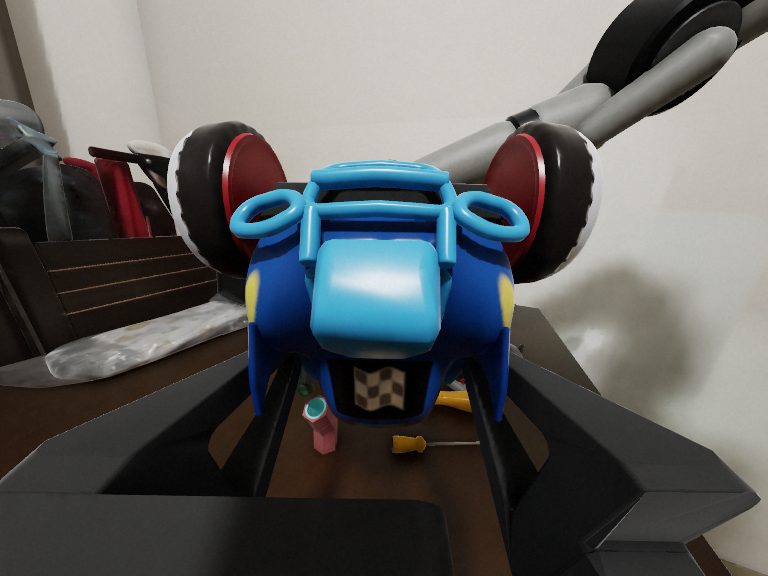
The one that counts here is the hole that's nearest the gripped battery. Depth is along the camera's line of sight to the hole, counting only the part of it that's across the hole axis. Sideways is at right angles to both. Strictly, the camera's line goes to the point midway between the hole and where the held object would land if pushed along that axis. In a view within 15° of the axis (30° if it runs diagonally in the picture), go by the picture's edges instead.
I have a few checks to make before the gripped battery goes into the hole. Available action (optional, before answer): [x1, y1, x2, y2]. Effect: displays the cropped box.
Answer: [280, 350, 380, 450]
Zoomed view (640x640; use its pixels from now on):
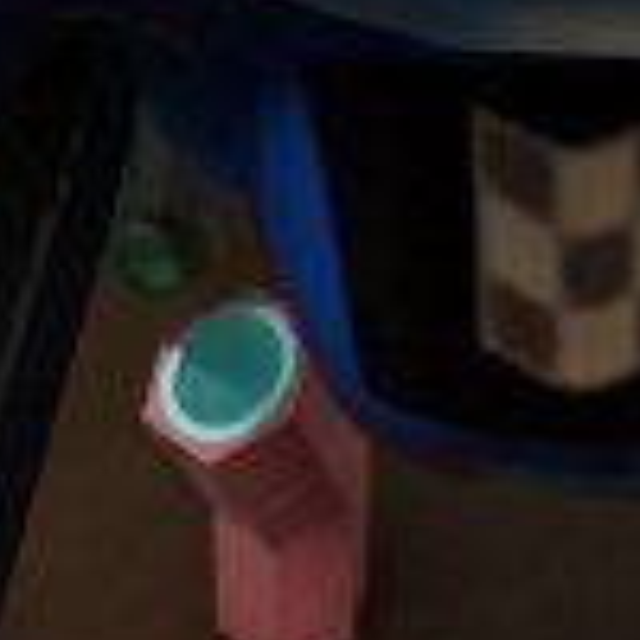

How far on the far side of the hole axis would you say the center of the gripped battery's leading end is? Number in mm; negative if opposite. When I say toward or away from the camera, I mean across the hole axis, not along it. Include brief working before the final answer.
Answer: Leading end at [168, 255], hole at [228, 369]
Gap along the axis ≈ 24.3 mm
Pushed straight in, it lands at [217, 328]
Its miss has a component of 38.9 px to the far side
Scale that way ≈ 5.78 px/mm
Offset = 38.9 / 5.78 = 6.7 mm
=> 6.7
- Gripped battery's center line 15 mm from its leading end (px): [136, 204]
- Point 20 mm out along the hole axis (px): [188, 311]
